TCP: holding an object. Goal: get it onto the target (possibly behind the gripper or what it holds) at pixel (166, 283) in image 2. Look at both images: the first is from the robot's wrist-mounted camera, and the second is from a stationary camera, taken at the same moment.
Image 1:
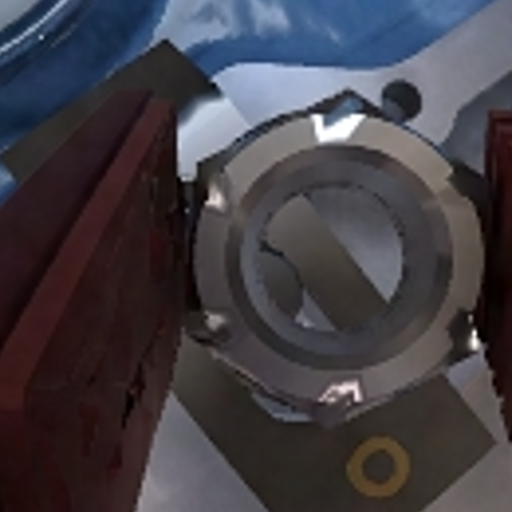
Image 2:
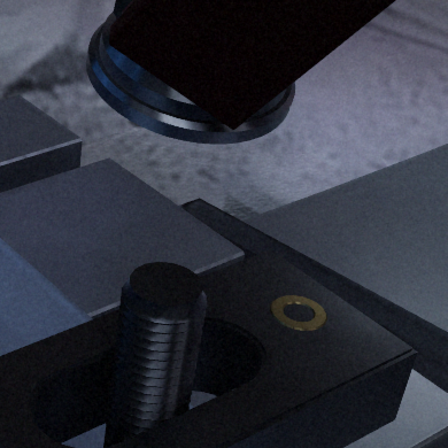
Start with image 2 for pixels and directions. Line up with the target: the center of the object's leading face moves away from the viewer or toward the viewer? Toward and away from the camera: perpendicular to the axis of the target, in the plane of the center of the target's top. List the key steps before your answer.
Leading end at (188, 77), target at (166, 283)
Gap along the axis ≈ 36.6 mm
Pushed straight on, it lands at (161, 269)
Its miss has a component of 12.7 px away from the viewer
Scale that way ≈ 3.37 px/mm
Offset = 12.7 / 3.37 = 3.8 mm
Final answer: Toward

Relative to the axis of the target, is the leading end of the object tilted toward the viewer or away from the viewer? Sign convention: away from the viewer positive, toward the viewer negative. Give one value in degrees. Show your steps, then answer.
If it were straight, the object would be seen about 65° from end-on
It's seen about 56° from end-on
Its rear end leans 65 - 56 = 9° toward the viewer, so its leading end points away from the viewer
Final answer: 9

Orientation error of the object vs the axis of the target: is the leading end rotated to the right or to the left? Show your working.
Leading end at (188, 77)
10 mm back along its center line: (205, 21)
If it were straight, that would be at (197, 15)
The difference has a component of 8.8 px to the right
At about 6.84 px/mm, that's 8.8 / 6.84 = 1.3 mm
Its rear end leans asin(1.3 / 10) = 7° that way, so its leading end points to the left
Final answer: Left

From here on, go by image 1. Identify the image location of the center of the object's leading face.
(330, 259)

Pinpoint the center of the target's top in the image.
(256, 292)

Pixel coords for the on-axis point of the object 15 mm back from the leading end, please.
(335, 258)

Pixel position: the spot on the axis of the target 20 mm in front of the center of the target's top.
(274, 279)

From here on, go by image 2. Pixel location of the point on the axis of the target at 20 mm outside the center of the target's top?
(180, 182)

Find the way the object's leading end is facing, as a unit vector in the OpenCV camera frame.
[-0.12, 0.70, 0.70]

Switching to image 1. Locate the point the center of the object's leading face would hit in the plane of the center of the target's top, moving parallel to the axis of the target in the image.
(282, 287)

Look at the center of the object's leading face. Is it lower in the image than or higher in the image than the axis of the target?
Higher

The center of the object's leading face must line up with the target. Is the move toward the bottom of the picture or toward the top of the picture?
Down
